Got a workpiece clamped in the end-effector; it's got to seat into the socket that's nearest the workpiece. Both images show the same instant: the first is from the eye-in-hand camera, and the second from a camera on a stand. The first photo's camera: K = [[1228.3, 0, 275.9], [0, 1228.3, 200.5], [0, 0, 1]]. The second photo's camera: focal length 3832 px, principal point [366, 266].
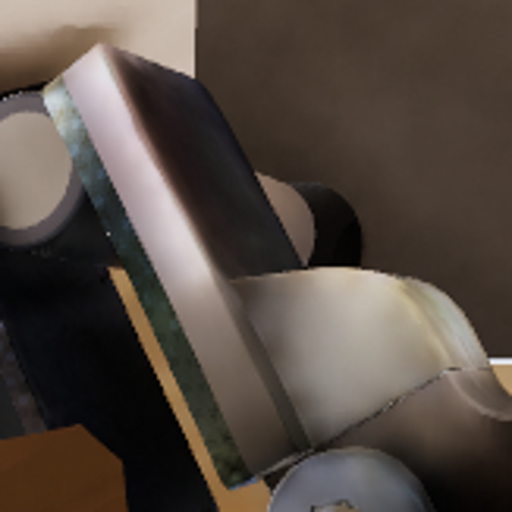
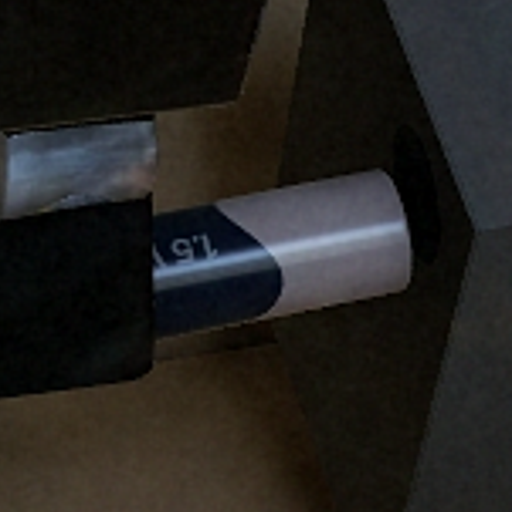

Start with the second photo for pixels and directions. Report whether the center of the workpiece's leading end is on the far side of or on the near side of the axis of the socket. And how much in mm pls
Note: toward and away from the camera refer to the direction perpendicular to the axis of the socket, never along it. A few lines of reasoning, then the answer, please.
The second photo: leading end at [403, 227], socket at [415, 193]
The first photo: leading end at [267, 237], socket at [300, 246]
Let g be the gap along the axis, d the offset away from the second photo's camera, and s the offset downward in the second photo
s ≈ 3.5 mm
In the second photo it looks 2.1 mm out along the axis: 0.96 g + 0.28 d = 2.1
In the first photo it looks -0.2 mm across the axis (down is positive): -0.95 d - 0.32 s = -0.2
Solving: g = 2.5 mm, d = -1.0 mm
=> near side, 1.0 mm
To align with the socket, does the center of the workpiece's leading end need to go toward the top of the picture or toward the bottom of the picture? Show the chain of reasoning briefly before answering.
Leading end at [403, 227], socket at [415, 193]
Gap along the axis ≈ 2.5 mm
Pushed straight in, it lands at [423, 223]
Its miss has a component of 30.3 px toward the bottom of the picture
Scale that way ≈ 8.76 px/mm
Offset = 30.3 / 8.76 = 3.5 mm
=> up
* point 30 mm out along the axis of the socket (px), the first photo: [184, 219]
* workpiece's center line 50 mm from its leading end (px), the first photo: [24, 170]
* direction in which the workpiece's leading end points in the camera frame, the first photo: [0.42, 0.14, 0.90]
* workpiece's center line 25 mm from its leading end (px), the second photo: [191, 270]
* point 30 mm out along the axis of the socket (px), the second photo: [161, 241]
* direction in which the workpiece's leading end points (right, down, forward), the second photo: [0.95, -0.20, 0.25]
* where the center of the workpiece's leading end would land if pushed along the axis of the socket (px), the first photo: [275, 239]
